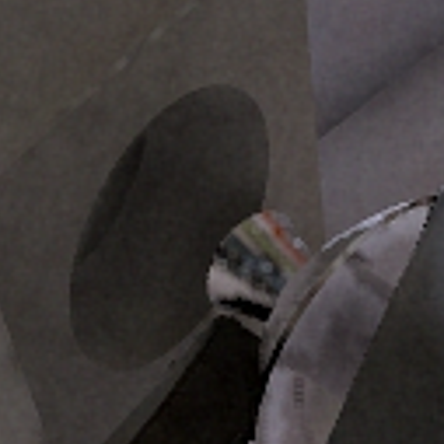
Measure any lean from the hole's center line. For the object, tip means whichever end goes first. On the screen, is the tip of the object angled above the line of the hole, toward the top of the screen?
Yes

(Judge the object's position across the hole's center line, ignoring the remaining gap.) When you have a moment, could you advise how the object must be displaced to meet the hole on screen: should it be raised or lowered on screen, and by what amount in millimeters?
Lowered, 1 mm

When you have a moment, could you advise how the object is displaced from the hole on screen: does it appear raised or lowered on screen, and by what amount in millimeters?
Raised, 1 mm

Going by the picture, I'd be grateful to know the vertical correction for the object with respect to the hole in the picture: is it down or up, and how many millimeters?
Down, 1 mm

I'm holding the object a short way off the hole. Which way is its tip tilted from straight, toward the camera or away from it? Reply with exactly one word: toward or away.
away
